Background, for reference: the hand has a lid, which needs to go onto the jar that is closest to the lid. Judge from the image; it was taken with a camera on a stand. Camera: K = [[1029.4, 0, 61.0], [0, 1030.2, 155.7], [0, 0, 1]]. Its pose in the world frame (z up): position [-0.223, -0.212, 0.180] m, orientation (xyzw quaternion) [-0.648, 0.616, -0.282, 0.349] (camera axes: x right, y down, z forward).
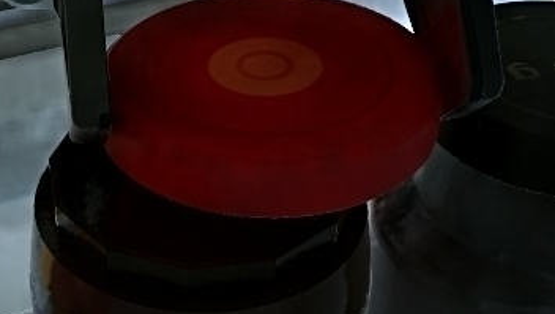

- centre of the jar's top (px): (197, 165)
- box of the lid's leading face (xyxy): [98, 33, 438, 219]
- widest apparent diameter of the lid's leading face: 340 px
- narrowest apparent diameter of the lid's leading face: 186 px
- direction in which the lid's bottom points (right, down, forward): [0.09, 0.81, 0.58]
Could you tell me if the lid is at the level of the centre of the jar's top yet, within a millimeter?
no
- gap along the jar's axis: 5.1 mm
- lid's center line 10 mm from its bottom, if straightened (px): (266, 70)
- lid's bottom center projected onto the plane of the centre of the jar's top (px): (261, 136)
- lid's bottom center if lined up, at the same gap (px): (197, 144)
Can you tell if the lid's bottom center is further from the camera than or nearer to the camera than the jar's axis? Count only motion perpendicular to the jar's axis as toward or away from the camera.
further
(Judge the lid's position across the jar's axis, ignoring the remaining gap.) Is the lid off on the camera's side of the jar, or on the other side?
the other side
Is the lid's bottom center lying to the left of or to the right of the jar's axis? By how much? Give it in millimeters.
right, 12.1 mm
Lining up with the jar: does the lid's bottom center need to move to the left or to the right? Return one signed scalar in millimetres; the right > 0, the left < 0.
-12.1
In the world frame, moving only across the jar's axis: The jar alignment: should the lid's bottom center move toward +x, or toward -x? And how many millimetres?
-x, 9.6 mm
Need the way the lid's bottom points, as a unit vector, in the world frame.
[-0.02, -0.02, -1.00]
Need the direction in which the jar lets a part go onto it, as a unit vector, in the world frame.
[0.00, 0.00, -1.00]
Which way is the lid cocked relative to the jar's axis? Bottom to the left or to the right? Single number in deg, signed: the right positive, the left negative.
1
